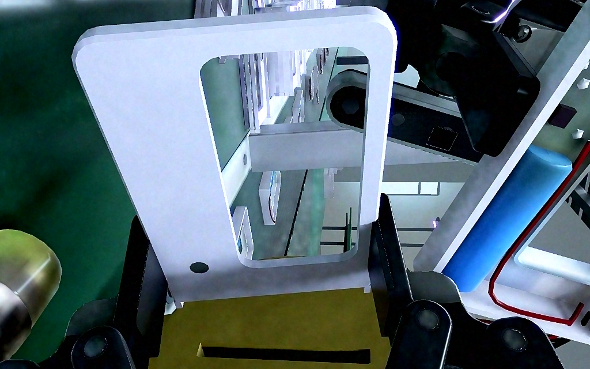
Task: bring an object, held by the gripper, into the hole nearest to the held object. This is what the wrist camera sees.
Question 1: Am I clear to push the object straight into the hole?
Not yet. Tilt the object's back end 8.7° away from the camera, pivoting on its leading end. Turn it 8.6° clockwise, as seen from its back end. Then push it straight in.

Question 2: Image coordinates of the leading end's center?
(273, 294)

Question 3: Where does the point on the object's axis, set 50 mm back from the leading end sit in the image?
(257, 192)

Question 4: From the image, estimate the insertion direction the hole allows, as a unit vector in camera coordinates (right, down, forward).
[0.08, 0.81, 0.58]

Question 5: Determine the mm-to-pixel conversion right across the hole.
2.6

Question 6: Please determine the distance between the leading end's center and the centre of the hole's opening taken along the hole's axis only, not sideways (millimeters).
33.7 mm

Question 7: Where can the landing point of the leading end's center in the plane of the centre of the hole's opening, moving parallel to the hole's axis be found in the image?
(282, 352)

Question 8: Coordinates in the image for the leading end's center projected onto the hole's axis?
(273, 294)

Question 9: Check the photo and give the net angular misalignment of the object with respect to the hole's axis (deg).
8.7°
